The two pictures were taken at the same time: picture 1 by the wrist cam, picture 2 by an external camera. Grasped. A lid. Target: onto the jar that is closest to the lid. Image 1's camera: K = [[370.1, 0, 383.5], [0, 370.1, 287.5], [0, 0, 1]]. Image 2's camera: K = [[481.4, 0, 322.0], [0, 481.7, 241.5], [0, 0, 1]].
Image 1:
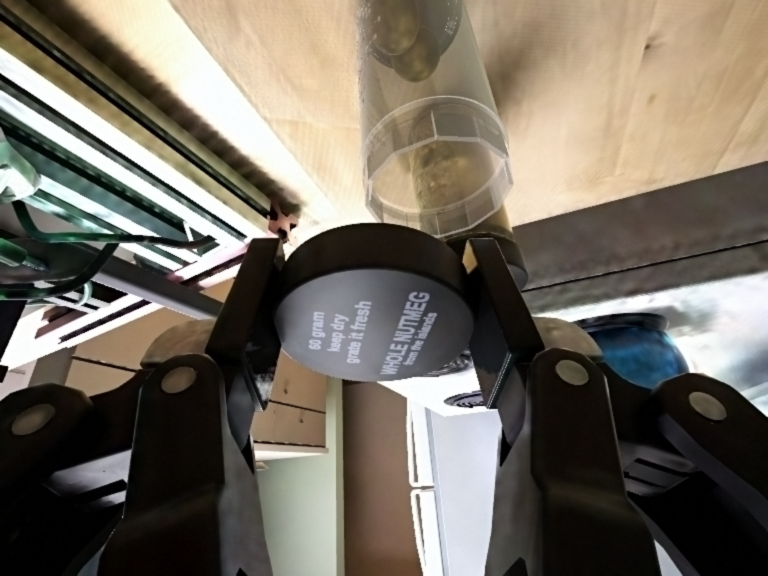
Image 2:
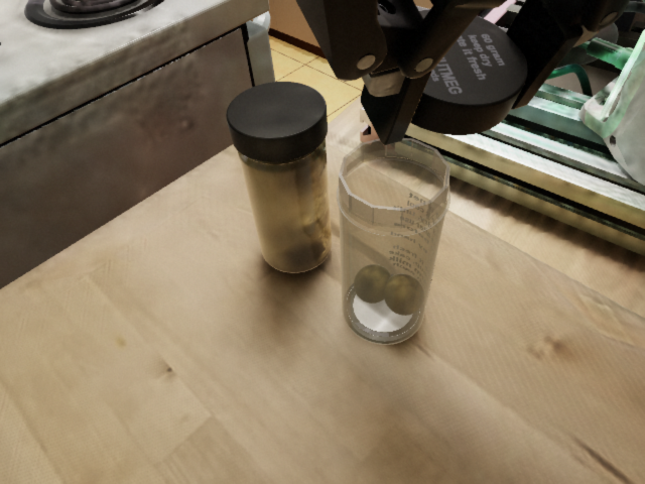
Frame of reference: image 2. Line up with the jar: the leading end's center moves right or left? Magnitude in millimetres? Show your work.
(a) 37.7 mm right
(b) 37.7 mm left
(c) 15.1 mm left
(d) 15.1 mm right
Leading end at (443, 83), jar at (393, 171)
Gap along the axis ≈ 30.6 mm
Pushed straight on, it lands at (434, 150)
Its miss has a component of 37.8 px right
Scale that way ≈ 2.5 px/mm
Offset = 37.8 / 2.5 = 15.1 mm
=> c
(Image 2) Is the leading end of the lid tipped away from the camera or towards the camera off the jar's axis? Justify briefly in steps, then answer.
Leading end at (443, 83)
10 mm back along its center line: (452, 61)
If it were straight, that would be at (447, 58)
The difference has a component of 2.2 px towards the camera
At about 1.48 px/mm, that's 2.2 / 1.48 = 1.5 mm
Its rear end leans asin(1.5 / 10) = 9° that way, so its leading end points away from the camera
=> away
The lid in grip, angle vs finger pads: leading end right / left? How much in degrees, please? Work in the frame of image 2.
left, 1°
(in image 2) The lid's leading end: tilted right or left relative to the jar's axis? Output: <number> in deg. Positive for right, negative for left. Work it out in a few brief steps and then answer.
Leading end at (443, 83)
10 mm back along its center line: (452, 61)
If it were straight, that would be at (447, 58)
The difference has a component of 5.0 px right
At about 2.94 px/mm, that's 5.0 / 2.94 = 1.7 mm
Its rear end leans asin(1.7 / 10) = 10° that way, so its leading end points left
=> -10
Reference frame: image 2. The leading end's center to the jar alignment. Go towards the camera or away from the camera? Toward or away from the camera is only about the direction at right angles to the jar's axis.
towards
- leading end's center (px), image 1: (375, 294)
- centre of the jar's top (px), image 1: (438, 195)
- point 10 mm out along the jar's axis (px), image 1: (443, 222)
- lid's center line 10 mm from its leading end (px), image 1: (374, 325)
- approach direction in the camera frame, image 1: [-0.06, -0.89, 0.46]
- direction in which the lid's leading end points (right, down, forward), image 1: [-0.01, -0.76, 0.65]
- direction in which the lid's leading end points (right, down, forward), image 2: [-0.08, 0.50, 0.86]
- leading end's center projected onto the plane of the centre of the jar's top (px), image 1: (369, 205)
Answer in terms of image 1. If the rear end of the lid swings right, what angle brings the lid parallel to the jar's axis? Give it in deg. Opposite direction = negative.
+1
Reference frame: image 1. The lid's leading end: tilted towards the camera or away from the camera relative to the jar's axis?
away
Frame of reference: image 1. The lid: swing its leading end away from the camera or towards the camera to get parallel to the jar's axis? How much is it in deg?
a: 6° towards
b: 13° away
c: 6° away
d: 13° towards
d
